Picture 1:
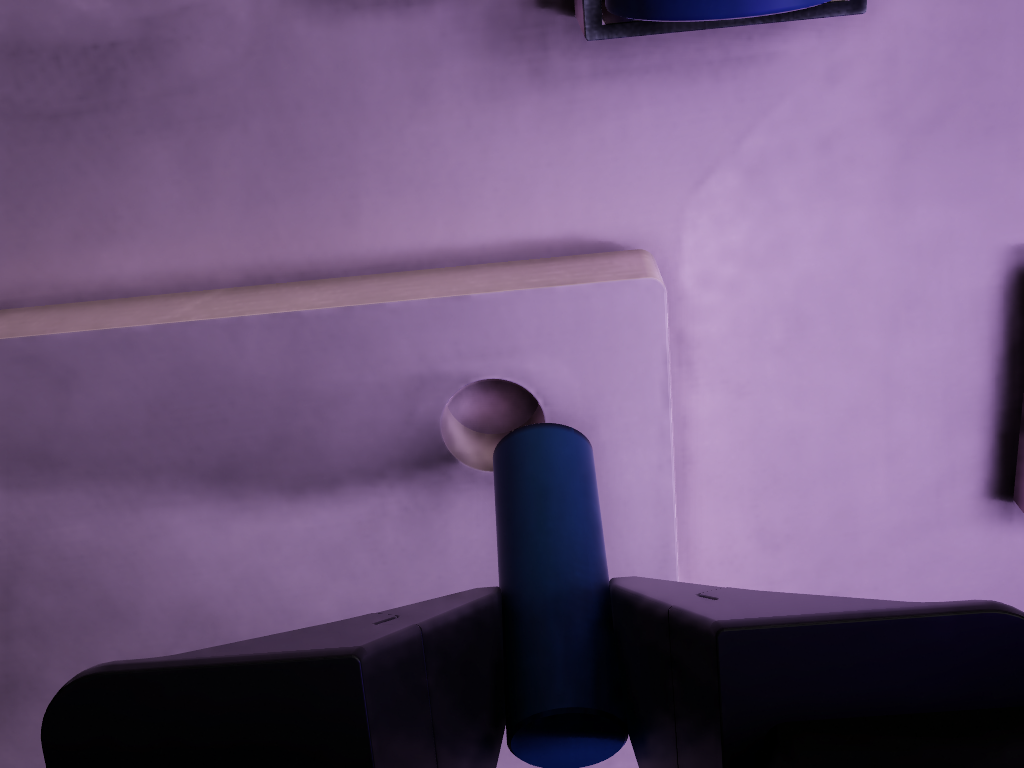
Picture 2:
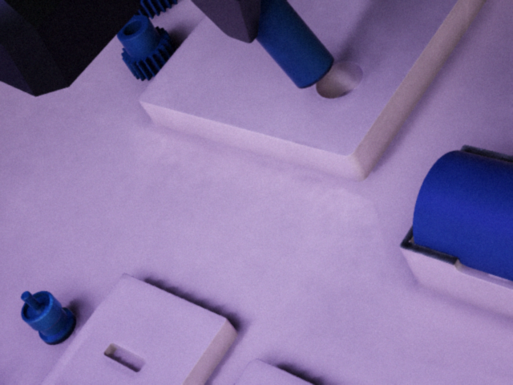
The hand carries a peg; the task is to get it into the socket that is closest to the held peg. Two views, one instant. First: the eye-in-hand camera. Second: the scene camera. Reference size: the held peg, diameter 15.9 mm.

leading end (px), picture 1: [542, 454]
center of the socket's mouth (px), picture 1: [492, 426]
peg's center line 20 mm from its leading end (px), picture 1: [551, 557]
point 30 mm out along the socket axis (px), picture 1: [493, 521]
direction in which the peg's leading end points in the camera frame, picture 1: [-0.05, -0.71, 0.70]
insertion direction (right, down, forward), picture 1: [-0.02, -0.43, 0.90]
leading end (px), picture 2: [316, 72]
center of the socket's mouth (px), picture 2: [339, 79]
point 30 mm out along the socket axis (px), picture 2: [308, 16]
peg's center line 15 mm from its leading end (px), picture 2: [289, 40]
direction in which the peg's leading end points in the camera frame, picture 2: [0.63, 0.65, 0.43]
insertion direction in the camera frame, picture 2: [0.39, 0.61, 0.69]
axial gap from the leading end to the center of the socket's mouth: 11.7 mm
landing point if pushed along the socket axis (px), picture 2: [327, 96]
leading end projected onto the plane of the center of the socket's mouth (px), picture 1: [539, 420]
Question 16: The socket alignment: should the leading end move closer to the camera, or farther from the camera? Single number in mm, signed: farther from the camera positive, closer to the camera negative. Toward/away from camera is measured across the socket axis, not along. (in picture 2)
5.1
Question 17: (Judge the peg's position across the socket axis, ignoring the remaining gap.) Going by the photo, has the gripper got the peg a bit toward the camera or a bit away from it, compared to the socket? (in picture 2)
A bit toward the camera, 5.1 mm.
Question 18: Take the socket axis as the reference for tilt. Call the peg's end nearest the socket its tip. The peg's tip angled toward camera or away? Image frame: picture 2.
toward
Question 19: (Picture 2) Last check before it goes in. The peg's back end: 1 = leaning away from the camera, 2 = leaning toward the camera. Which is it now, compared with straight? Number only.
1
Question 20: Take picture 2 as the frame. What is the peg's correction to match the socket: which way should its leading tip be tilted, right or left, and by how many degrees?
Left, 12 degrees
